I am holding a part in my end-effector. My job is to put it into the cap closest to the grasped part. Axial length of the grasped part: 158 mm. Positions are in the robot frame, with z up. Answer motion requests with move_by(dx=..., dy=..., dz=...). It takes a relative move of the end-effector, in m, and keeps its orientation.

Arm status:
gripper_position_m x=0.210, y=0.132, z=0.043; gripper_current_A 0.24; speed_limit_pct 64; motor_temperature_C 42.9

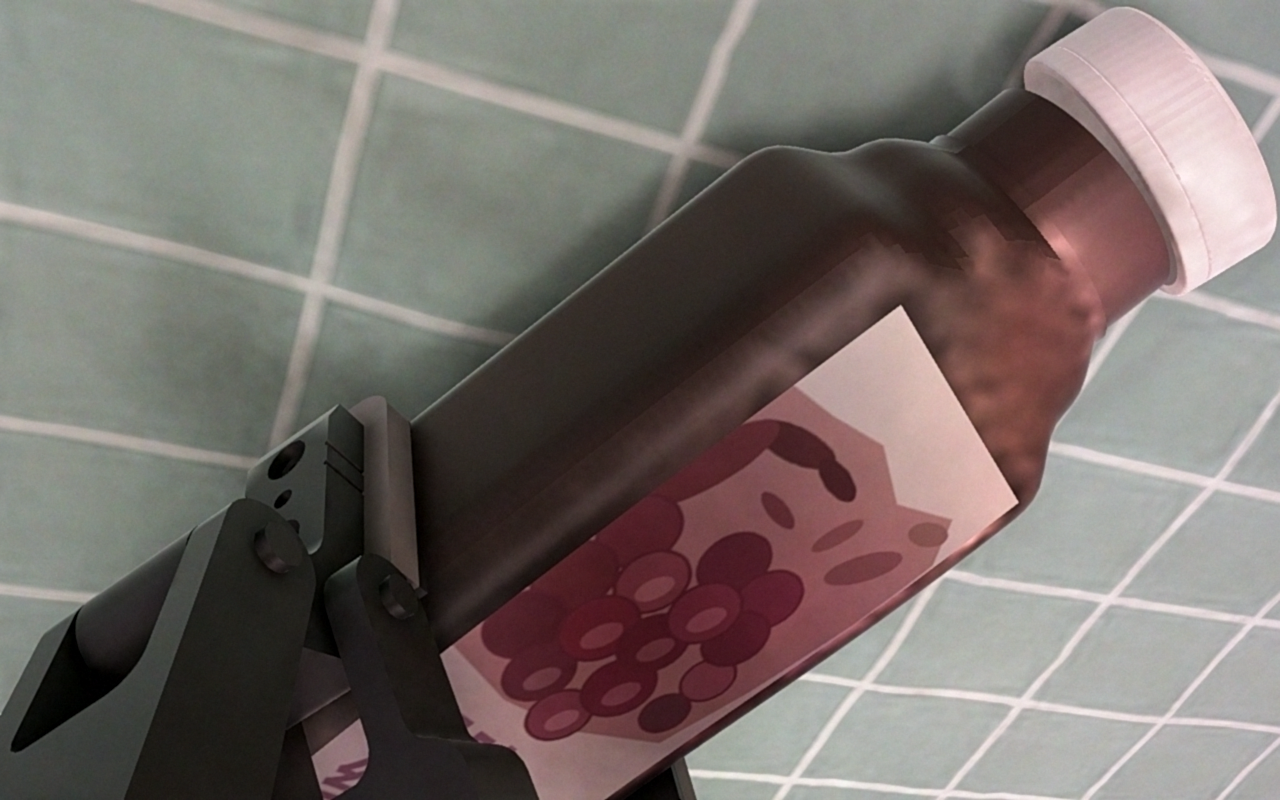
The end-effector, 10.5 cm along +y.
move_by(dx=0.000, dy=0.105, dz=0.000)
